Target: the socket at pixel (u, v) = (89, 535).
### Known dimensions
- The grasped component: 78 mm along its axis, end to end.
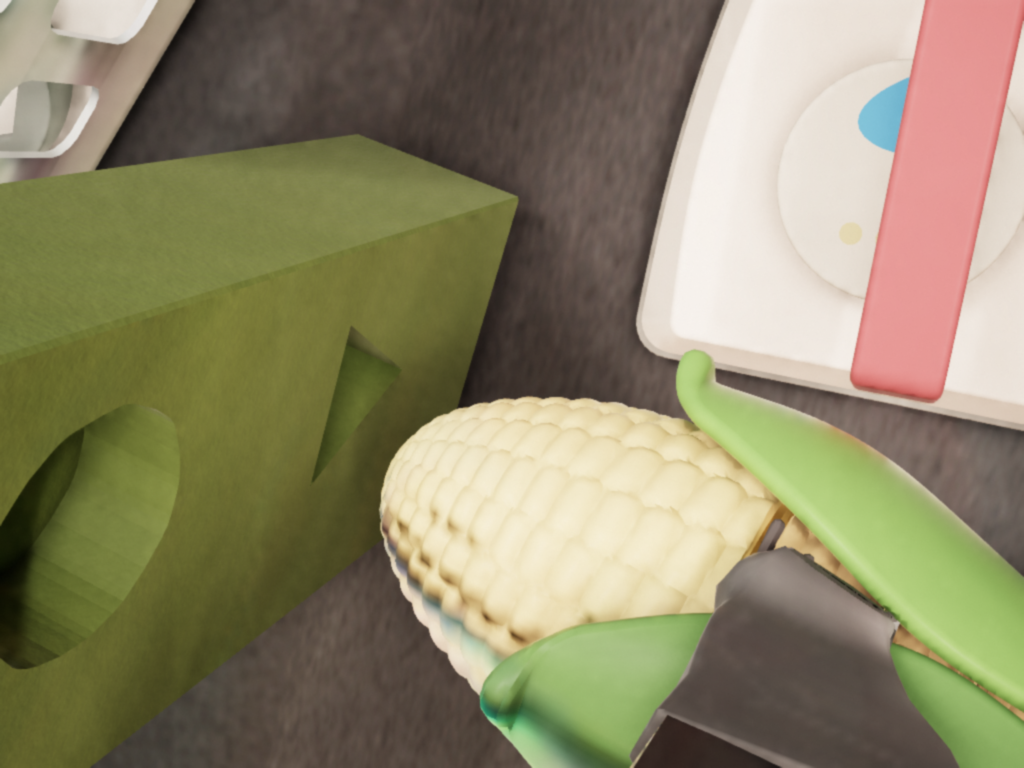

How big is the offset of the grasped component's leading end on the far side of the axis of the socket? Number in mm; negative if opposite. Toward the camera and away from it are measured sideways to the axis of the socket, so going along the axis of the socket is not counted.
+14
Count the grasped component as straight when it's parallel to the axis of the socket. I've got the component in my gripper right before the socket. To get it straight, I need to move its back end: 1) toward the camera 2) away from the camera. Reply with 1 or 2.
2
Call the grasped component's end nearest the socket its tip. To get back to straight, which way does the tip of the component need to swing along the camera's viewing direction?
Toward the camera
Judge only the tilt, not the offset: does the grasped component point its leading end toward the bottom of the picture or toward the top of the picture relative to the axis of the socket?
up
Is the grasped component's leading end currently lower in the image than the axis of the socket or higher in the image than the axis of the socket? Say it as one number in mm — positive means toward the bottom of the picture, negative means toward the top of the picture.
-22
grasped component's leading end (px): (396, 463)
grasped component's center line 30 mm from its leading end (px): (629, 587)
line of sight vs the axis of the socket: 61°
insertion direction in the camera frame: [-0.88, -0.39, 0.26]
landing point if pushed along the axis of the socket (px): (236, 388)
